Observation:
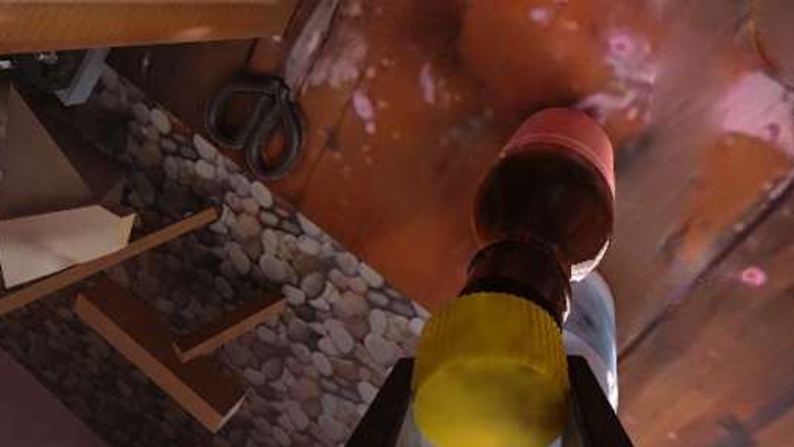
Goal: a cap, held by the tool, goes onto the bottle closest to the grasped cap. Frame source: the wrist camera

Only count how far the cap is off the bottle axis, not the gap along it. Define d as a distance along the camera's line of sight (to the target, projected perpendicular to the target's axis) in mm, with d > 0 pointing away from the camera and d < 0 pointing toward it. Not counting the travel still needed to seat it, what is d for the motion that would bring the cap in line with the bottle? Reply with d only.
-1.8
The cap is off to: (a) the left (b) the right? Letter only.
a
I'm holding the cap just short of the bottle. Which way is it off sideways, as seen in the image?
Left.
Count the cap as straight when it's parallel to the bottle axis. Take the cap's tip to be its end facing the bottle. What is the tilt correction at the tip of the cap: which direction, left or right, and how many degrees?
Right, 16°
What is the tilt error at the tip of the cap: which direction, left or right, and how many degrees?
Left, 16°
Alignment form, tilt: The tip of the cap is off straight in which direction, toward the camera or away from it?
The tip is off straight by 5° toward the camera.
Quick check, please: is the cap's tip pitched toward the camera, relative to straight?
Yes
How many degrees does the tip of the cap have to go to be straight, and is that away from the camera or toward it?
5°, away from the camera
